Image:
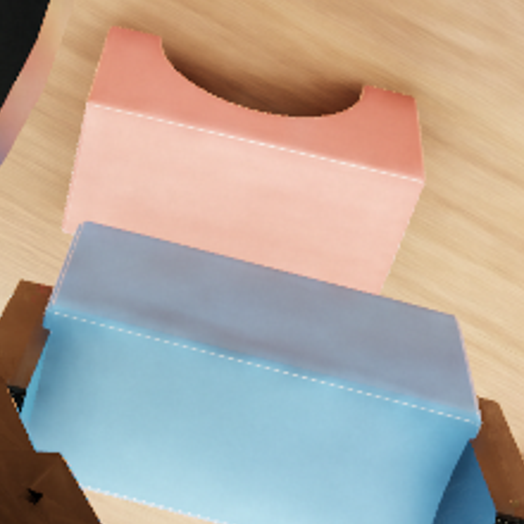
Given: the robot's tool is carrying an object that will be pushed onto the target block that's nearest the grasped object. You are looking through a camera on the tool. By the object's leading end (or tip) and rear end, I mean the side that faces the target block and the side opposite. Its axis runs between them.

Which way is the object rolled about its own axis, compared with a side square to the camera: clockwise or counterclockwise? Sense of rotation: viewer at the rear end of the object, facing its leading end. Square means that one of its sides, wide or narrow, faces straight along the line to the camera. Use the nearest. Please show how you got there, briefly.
Across its leading end, its midline runs from (62, 293) to (432, 388)
Square to the camera, that would run from (58, 322) to (440, 359)
So it's rolled about 11° clockwise
=> Clockwise

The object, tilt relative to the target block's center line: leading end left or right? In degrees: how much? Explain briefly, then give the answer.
Leading end at (247, 340)
20 mm back along its center line: (241, 413)
If it were straight, that would be at (241, 430)
The difference has a component of 1.7 px left
At about 7.01 px/mm, that's 1.7 / 7.01 = 0.2 mm
Its rear end leans asin(0.2 / 20) = 1° that way, so its leading end points right
=> Right, 1°

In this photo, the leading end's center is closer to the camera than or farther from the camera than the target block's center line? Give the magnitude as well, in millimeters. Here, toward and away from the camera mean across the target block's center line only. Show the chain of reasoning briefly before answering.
Leading end at (247, 340), target block at (238, 208)
Gap along the axis ≈ 33.1 mm
Pushed straight on, it lands at (255, 220)
Its miss has a component of 11.2 px farther from the camera
Scale that way ≈ 4.65 px/mm
Offset = 11.2 / 4.65 = 2.4 mm
=> Farther, 2.4 mm

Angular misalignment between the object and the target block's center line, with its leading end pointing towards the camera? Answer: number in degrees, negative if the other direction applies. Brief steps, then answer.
Leading end at (247, 340)
20 mm back along its center line: (241, 413)
If it were straight, that would be at (241, 430)
The difference has a component of 16.0 px closer to the camera
At about 5.12 px/mm, that's 16.0 / 5.12 = 3.1 mm
Its rear end leans asin(3.1 / 20) = 9° that way, so its leading end points farther from the camera
=> -9

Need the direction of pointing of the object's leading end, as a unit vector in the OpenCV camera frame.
[0.11, -0.42, 0.90]

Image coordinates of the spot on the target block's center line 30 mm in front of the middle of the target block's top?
(229, 314)
